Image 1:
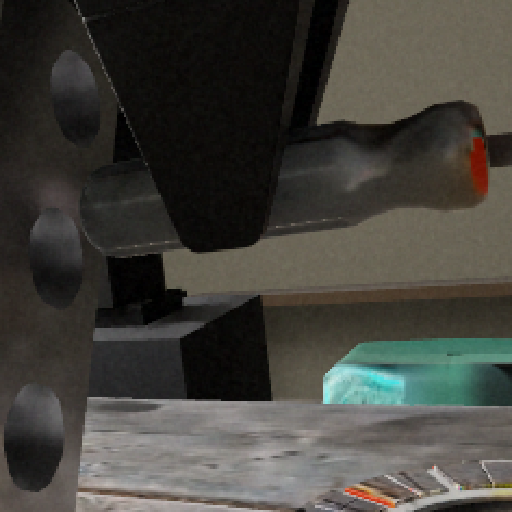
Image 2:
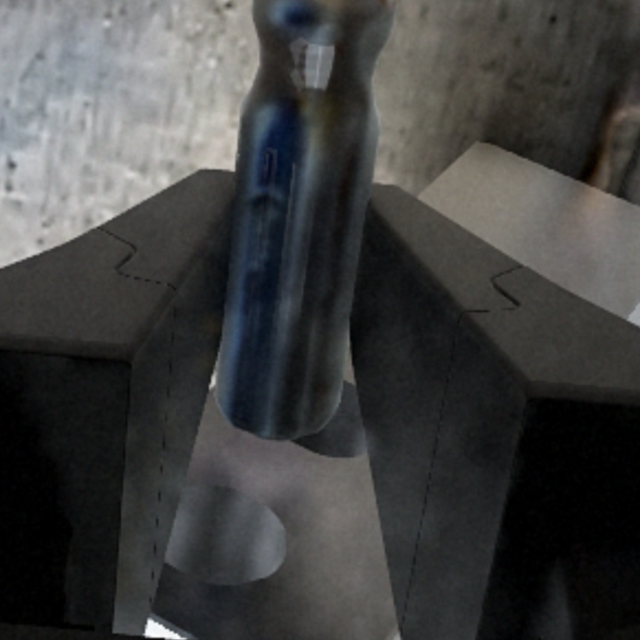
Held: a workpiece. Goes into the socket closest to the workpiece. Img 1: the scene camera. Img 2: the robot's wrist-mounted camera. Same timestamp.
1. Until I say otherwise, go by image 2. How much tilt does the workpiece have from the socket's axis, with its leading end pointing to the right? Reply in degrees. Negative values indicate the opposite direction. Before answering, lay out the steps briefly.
Leading end at (272, 417)
50 mm back along its center line: (323, 26)
If it were straight, that would be at (372, 32)
The difference has a component of 48.6 px to the left
At about 9.87 px/mm, that's 48.6 / 9.87 = 4.9 mm
Its rear end leans asin(4.9 / 50) = 6° that way, so its leading end points to the right
So: 6
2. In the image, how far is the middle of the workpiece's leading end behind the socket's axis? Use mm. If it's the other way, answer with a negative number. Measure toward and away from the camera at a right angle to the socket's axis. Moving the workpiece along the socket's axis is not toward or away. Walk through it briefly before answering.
Image 2: leading end at (272, 417), socket at (328, 414)
Image 1: leading end at (90, 213), socket at (57, 258)
Let g be the gap along the axis, d the offset away from image 2's camera, and s the offset to the right in image 2
s ≈ -6.2 mm
In image 2 it looks -2.1 mm out along the axis: 0.81 g + 0.59 d + 0.01 s = -2.1
In image 1 it looks -6.7 mm across the axis (down is positive): 1.0 d - 0.06 s = -6.7
Solving: g = 2.6 mm, d = -7.1 mm
So: -7.1
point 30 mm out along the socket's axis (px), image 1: (241, 242)
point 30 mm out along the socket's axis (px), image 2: (387, 202)
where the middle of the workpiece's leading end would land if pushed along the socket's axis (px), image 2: (267, 435)
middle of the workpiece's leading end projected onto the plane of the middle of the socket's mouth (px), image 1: (75, 214)
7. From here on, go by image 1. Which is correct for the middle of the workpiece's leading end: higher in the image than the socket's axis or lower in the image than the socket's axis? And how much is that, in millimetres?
higher, 6.5 mm
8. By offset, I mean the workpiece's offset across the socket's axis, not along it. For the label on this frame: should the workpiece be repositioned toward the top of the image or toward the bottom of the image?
Bottom
